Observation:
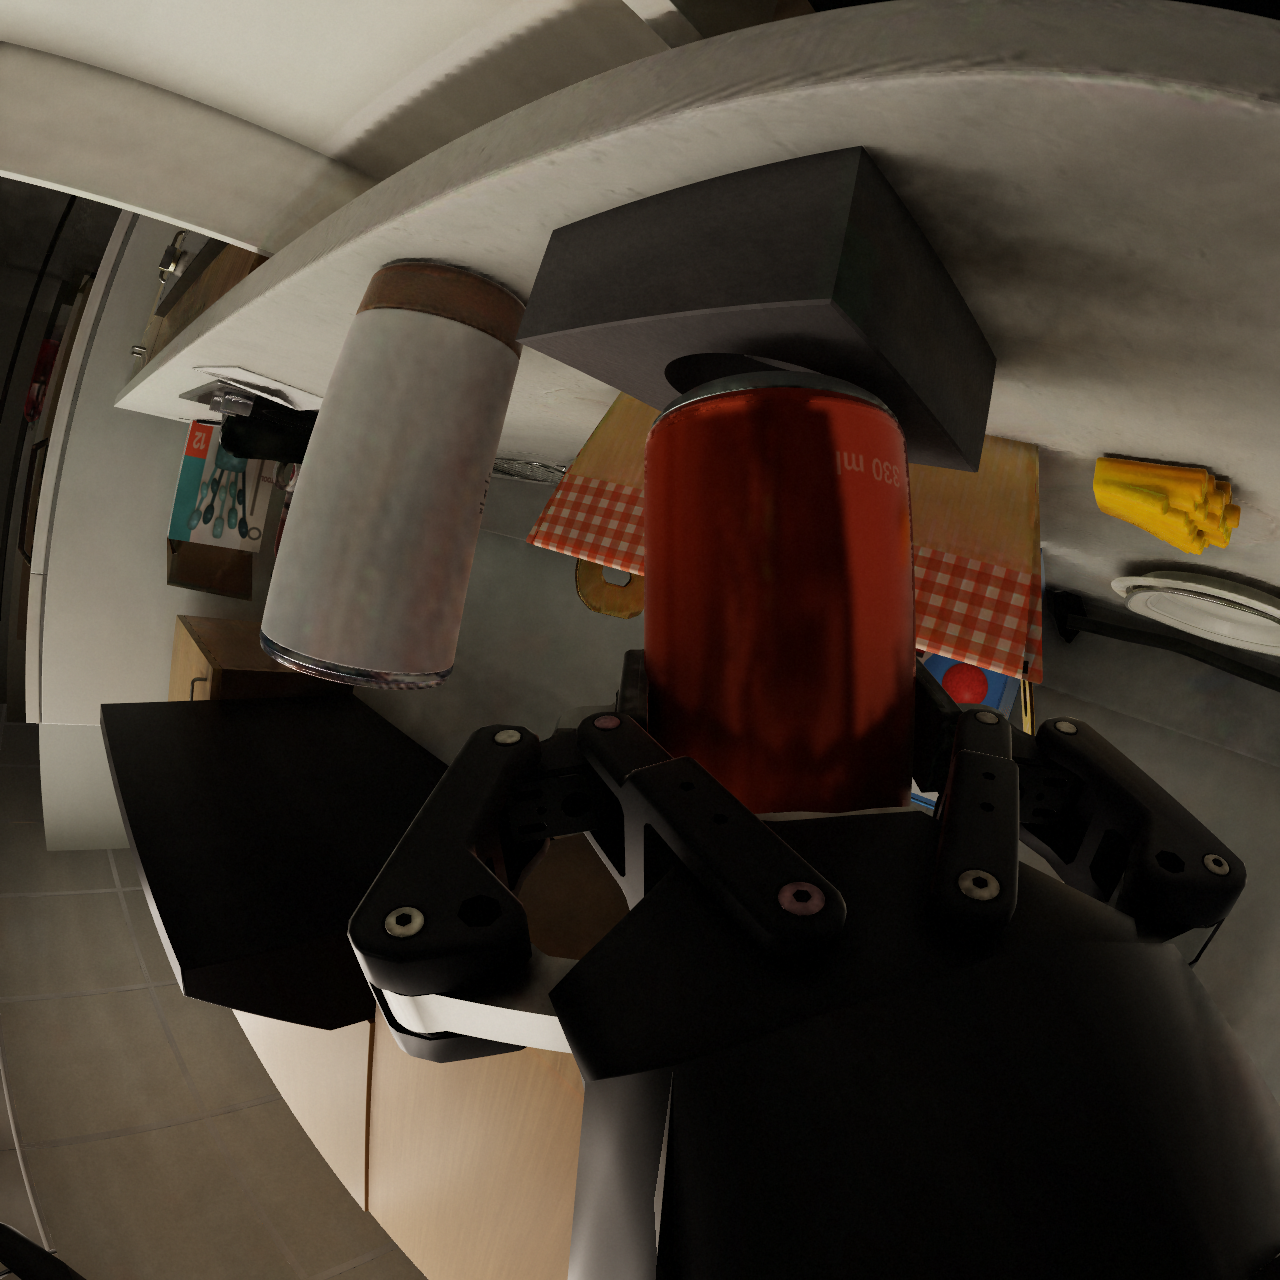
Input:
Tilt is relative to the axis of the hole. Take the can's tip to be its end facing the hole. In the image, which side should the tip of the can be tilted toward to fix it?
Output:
Right
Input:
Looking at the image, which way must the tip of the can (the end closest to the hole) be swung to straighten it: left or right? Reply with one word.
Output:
right
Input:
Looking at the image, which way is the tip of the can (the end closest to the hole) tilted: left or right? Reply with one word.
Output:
left
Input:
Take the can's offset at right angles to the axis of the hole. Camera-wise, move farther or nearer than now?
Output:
Farther
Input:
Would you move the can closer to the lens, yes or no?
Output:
No
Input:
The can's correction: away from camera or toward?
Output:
Away from the camera.
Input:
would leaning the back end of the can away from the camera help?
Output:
yes
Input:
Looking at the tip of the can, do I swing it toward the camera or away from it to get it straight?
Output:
Toward
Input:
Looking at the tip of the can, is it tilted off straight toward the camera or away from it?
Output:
Away
